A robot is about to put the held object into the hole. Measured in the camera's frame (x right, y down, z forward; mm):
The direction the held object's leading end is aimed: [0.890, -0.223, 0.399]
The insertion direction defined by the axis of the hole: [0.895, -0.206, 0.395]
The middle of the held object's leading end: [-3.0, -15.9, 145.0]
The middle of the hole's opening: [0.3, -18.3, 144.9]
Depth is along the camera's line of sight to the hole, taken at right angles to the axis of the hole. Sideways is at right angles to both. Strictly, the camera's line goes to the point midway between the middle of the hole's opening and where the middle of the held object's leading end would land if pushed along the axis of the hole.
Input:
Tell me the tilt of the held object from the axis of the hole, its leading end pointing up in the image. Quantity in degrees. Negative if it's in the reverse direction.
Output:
1
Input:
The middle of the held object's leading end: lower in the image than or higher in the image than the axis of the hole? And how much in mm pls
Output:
lower, 1.8 mm
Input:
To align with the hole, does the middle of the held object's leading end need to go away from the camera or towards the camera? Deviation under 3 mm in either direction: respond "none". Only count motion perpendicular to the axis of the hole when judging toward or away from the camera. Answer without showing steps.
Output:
none
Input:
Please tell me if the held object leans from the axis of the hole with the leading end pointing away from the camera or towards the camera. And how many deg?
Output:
0°
